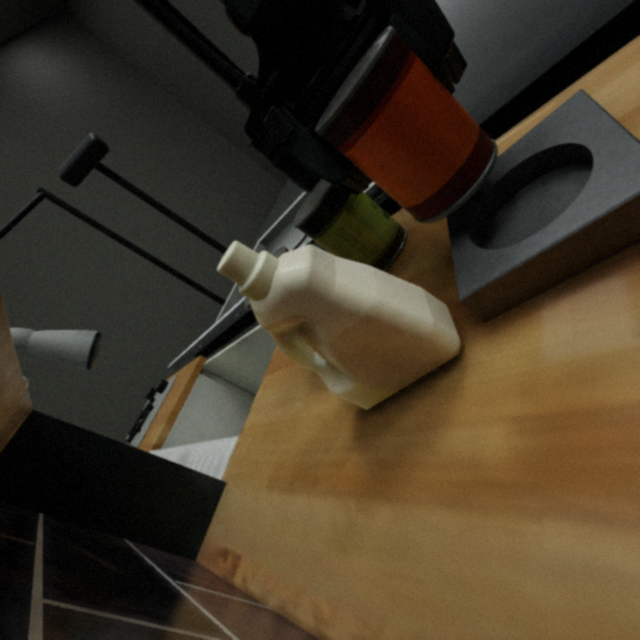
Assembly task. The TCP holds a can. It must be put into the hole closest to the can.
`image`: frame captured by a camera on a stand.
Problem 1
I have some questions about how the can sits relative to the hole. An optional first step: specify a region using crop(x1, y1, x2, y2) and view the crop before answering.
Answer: crop(250, 0, 640, 390)
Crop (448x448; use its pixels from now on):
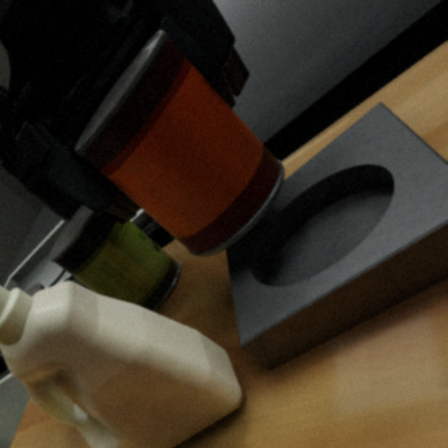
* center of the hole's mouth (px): (313,226)
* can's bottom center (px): (233,210)
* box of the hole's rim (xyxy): [250, 164, 394, 286]
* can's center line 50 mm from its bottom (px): (138,117)
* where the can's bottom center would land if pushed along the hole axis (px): (253,230)
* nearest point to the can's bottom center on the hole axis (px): (291,202)

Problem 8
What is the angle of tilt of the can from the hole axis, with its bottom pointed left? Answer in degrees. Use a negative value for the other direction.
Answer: 0

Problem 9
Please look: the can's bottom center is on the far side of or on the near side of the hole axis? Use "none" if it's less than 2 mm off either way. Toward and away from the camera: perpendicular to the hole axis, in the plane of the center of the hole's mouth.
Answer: far side

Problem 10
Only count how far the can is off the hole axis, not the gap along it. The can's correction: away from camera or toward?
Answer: Toward the camera.

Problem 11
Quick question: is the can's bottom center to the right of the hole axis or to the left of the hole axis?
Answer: left

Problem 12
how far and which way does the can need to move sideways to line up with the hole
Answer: 14.5 mm right
